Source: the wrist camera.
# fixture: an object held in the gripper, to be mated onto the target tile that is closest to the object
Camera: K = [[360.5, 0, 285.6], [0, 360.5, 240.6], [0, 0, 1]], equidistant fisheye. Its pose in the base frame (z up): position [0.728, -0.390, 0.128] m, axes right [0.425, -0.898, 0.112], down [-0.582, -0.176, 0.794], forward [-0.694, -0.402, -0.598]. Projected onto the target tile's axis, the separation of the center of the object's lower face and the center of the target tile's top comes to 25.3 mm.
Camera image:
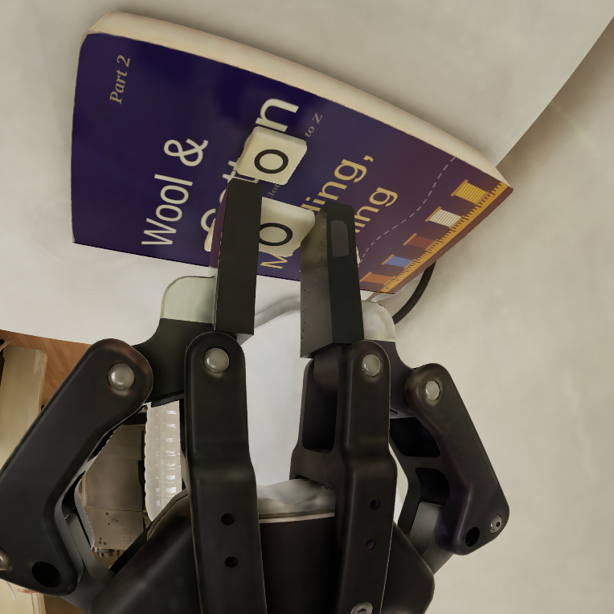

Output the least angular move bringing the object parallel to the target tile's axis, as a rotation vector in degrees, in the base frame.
[4, 1, 0]

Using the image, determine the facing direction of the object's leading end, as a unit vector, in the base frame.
[0.02, -0.07, -1.00]

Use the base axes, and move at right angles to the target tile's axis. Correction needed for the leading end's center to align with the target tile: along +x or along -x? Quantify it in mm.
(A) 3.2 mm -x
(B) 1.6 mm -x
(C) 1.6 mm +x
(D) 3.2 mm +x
D

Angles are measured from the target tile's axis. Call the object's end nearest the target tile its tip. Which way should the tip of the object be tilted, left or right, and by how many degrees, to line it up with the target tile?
Left, 4.0 degrees

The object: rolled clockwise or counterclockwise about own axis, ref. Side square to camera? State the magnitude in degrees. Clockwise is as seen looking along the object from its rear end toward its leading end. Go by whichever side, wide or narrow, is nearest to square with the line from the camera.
24.1° clockwise

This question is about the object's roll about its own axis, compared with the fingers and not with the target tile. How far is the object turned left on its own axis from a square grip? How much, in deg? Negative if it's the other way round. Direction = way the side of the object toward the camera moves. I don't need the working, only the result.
-5.3
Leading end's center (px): (272, 223)
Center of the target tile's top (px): (271, 161)
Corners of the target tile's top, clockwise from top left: (255, 132), (309, 148), (285, 187), (235, 174)
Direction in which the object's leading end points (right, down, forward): [-0.04, -0.79, 0.61]
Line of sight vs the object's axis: 49.6°
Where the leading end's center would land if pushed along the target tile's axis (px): (266, 167)
